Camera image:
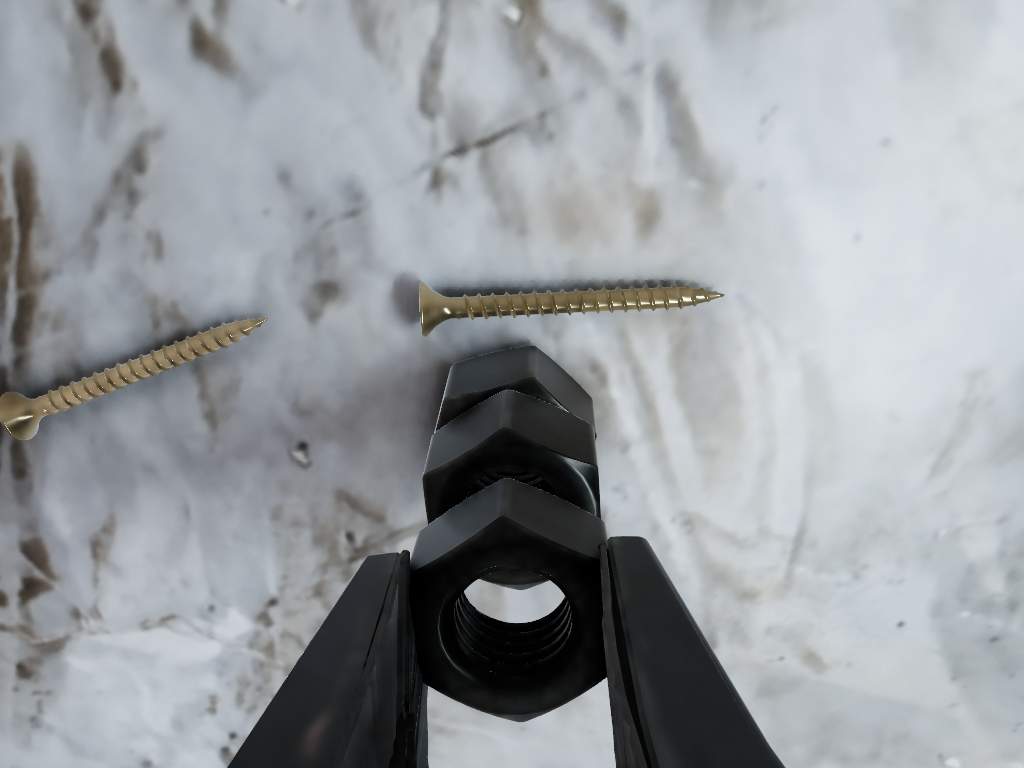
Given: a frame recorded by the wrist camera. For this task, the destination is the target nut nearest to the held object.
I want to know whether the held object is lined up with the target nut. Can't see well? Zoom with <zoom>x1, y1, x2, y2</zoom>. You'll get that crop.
<zoom>360, 400, 700, 740</zoom>
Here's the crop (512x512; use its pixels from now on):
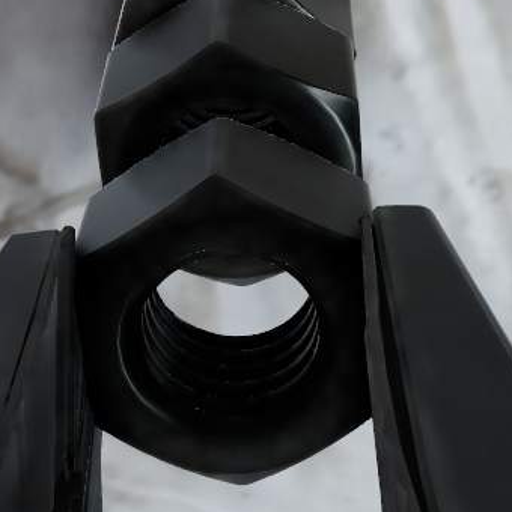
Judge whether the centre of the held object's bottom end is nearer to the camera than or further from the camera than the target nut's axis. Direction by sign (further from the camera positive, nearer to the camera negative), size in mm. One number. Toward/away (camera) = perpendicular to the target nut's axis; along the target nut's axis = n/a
2.8
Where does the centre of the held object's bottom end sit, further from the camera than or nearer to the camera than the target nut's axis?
further
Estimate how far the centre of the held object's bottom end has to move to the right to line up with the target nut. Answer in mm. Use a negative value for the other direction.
-0.5
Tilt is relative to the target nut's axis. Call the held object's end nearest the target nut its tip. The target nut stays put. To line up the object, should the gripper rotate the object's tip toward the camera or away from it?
Rotate the tip 10° toward the camera.
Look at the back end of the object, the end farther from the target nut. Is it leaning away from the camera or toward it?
Toward it
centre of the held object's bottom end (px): [233, 257]
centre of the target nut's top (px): [230, 178]
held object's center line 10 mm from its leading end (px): [229, 329]
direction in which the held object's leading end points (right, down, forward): [0.03, -0.29, 0.96]
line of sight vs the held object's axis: 29 deg
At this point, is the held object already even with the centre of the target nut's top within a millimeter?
no
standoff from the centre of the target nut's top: 6.3 mm
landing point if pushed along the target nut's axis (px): [235, 207]
